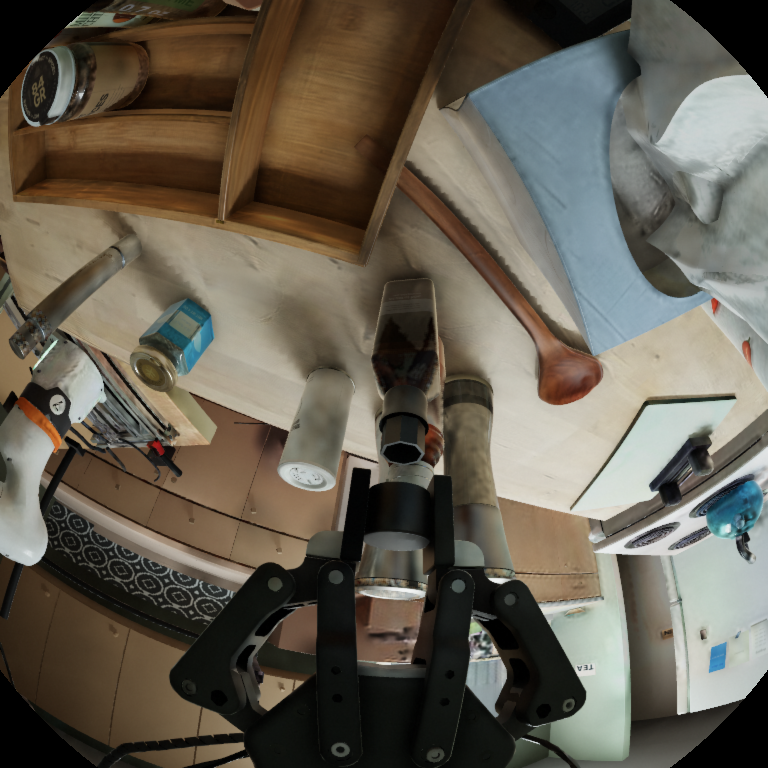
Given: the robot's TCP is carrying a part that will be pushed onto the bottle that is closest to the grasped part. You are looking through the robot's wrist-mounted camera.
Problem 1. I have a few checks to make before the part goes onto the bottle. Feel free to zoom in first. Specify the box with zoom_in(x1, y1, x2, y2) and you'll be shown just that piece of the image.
zoom_in(300, 380, 490, 570)
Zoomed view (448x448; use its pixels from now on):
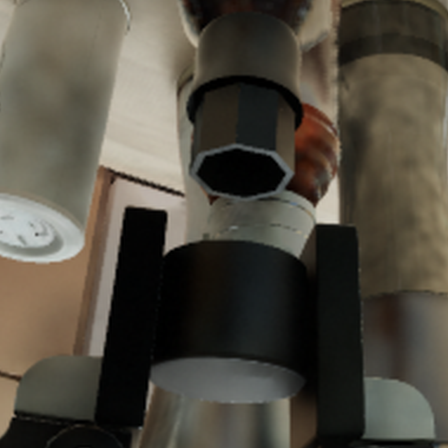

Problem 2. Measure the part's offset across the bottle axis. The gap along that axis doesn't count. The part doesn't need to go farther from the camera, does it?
Yes, it does.

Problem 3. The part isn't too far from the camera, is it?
No, it isn't.

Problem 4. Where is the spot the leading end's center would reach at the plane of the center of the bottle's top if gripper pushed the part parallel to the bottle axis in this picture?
[242, 140]

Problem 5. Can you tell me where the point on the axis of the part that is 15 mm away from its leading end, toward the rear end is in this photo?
[227, 353]

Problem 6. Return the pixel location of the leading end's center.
[233, 273]

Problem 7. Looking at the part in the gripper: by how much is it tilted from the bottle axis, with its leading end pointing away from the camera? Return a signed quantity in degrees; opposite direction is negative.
-0.8

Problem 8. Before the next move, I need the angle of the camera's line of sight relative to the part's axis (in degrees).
65.2

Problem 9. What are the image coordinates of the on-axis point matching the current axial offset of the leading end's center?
[231, 300]

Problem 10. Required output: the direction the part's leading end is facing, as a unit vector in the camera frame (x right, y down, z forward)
[0.09, -0.72, 0.69]

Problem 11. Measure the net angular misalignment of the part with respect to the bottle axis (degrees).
0.9
